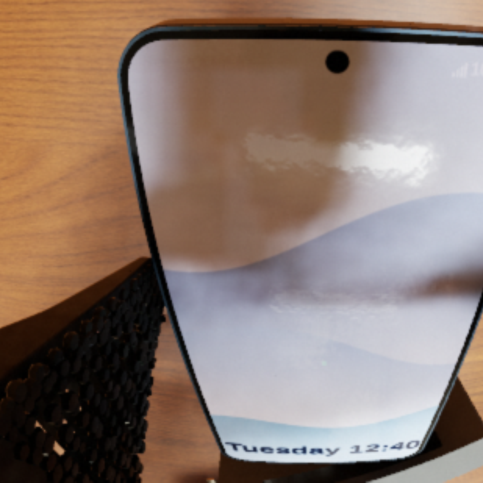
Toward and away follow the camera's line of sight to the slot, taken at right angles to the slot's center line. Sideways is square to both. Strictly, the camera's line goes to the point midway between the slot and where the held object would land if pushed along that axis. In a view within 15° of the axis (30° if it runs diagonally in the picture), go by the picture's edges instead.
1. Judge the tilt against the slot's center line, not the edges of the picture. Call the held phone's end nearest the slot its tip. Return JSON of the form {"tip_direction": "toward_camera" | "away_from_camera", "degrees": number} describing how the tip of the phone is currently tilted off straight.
{"tip_direction": "away_from_camera", "degrees": 20}
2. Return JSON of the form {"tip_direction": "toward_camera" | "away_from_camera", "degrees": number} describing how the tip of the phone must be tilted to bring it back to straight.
{"tip_direction": "toward_camera", "degrees": 20}
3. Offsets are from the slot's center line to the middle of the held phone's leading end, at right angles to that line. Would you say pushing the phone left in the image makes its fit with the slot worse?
Yes
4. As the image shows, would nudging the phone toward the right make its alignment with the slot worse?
No
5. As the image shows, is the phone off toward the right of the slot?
No
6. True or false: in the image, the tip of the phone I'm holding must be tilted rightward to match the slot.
True
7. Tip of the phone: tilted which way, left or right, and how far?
14° to the left
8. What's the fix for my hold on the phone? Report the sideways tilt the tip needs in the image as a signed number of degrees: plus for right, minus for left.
14°
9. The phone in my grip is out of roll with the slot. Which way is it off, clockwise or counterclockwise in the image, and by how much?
Clockwise, by 7°.
